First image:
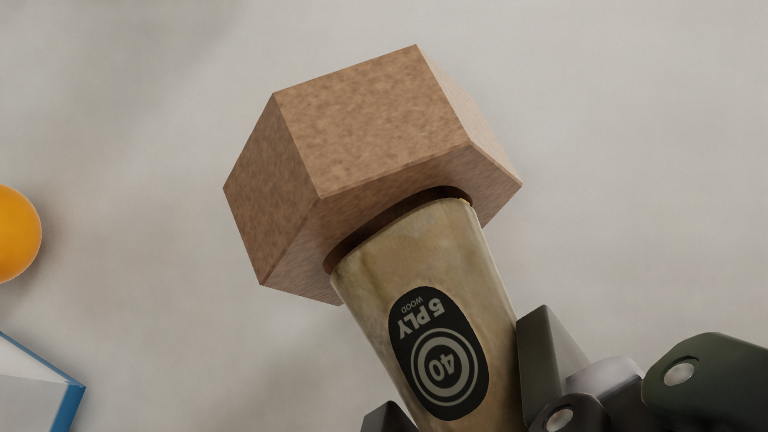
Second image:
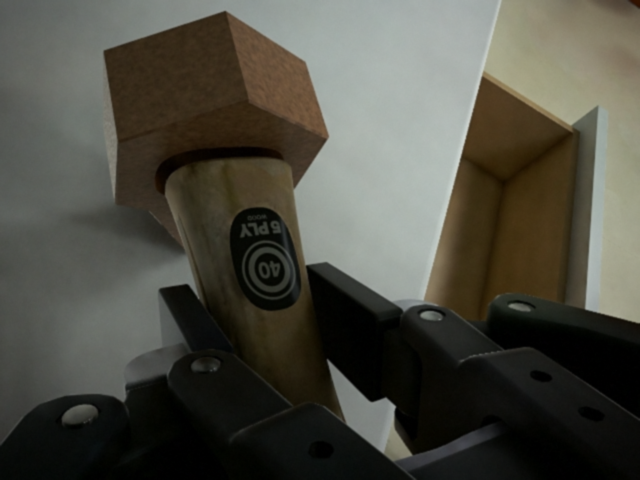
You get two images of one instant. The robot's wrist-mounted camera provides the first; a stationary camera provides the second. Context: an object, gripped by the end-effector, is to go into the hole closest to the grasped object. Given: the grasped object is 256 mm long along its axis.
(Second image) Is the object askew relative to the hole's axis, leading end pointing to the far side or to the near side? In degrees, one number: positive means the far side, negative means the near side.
-1

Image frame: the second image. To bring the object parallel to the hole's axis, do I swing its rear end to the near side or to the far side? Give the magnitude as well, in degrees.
Near side, 1°

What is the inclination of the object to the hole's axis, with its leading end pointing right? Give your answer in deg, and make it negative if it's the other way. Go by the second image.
1

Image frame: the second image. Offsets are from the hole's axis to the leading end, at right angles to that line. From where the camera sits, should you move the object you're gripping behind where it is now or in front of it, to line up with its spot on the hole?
Behind
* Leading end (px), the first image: (399, 240)
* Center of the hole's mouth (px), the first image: (396, 234)
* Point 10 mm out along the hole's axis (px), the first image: (415, 272)
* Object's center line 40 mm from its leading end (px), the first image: (482, 411)
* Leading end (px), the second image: (229, 176)
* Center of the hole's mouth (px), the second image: (221, 172)
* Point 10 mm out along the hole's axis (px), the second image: (228, 204)
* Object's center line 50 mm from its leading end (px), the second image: (268, 357)
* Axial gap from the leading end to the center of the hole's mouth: 3.0 mm
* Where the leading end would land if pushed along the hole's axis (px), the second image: (226, 166)
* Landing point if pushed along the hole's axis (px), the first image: (393, 229)

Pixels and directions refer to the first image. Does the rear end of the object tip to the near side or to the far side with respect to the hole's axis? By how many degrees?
Far side, 2°

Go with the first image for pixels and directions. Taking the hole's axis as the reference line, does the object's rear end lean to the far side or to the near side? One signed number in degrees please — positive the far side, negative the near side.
2
